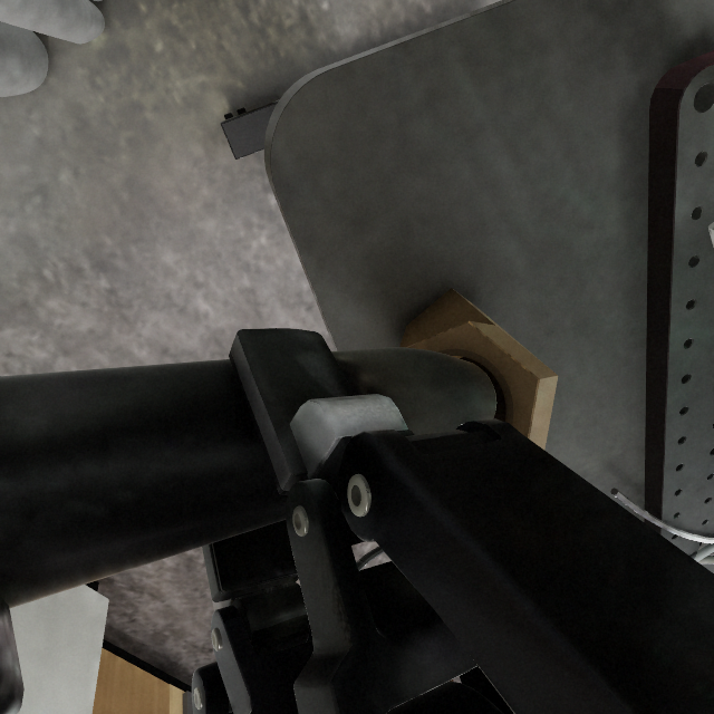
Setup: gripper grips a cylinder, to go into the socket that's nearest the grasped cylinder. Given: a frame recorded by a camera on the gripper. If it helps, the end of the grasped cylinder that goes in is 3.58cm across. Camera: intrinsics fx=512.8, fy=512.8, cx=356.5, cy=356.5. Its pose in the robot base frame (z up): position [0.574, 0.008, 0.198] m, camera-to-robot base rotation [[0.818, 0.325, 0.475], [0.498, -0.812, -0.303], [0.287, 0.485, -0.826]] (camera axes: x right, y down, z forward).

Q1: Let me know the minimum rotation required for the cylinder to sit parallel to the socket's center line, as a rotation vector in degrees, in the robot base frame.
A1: [-8, 13, -12]
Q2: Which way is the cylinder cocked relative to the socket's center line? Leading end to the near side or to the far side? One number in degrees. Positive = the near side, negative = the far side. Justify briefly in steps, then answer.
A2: If it were straight, the cylinder would be seen about 19° from end-on
It's seen about 39° from end-on
Its back end leans 39 - 19 = 20° to the far side, so its leading end points to the near side
=> +20
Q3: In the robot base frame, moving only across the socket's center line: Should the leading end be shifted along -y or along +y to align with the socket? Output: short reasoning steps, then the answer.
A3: Move toward the bottom of the picture ≈ 2.1 mm, along [0.44, -0.63, 0.64]
Move to the far side ≈ 7.7 mm, along [-0.35, -0.78, -0.52]
y: 2.1 × -0.63 + 7.7 × -0.78 = -7.3 mm
=> -y
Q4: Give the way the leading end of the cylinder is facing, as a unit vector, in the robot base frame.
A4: [0.91, 0.25, -0.34]
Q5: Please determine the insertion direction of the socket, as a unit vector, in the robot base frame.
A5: [0.83, 0.00, -0.56]
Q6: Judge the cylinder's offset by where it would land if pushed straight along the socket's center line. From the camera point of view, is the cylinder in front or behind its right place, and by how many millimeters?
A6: In front, 7.7 mm
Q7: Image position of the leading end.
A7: [467, 398]
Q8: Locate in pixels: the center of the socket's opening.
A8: [454, 407]
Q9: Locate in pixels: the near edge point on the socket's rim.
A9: [504, 395]
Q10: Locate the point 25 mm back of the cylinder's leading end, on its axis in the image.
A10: [416, 408]
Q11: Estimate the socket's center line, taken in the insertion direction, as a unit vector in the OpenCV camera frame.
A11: [0.52, 0.00, 0.86]
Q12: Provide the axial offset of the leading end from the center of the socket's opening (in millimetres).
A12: 5.6 mm
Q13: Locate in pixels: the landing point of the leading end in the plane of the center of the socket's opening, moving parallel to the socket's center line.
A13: [472, 396]
